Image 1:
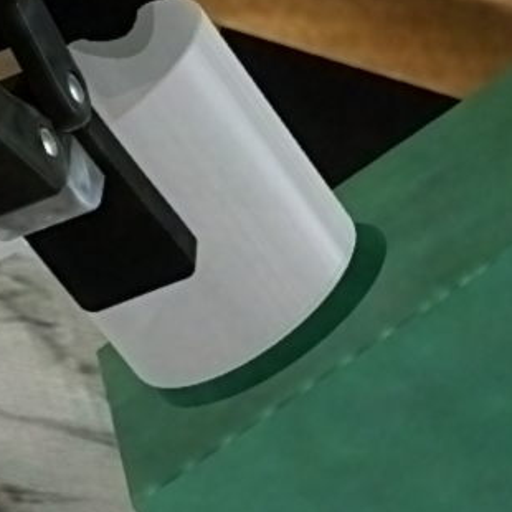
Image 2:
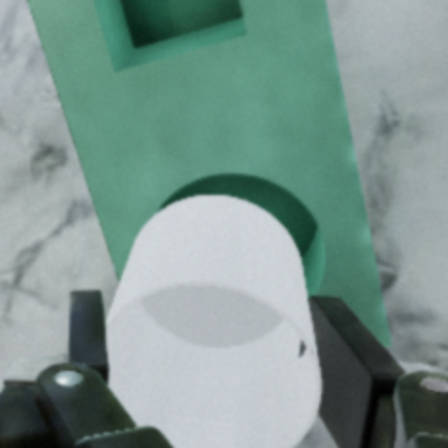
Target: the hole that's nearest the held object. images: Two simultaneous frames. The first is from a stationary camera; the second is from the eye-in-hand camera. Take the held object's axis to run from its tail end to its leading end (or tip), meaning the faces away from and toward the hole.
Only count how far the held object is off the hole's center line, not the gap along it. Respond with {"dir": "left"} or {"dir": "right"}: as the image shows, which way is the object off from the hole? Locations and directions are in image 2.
{"dir": "left"}
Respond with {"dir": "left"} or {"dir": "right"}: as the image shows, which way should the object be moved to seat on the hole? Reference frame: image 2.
{"dir": "right"}
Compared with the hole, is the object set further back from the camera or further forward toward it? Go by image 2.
Further back
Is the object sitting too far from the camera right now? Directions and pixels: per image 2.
Yes
